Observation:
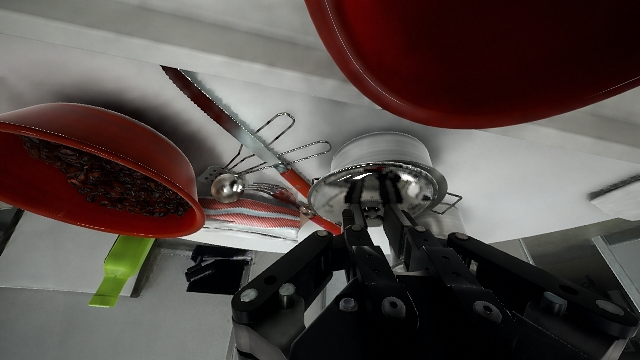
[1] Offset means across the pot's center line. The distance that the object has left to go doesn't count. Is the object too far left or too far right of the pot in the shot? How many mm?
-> Left, 10.0 mm
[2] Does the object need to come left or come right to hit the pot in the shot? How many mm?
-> Right, 10.0 mm
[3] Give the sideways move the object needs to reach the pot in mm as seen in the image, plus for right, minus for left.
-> +10.0 mm
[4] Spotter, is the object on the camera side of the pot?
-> Yes
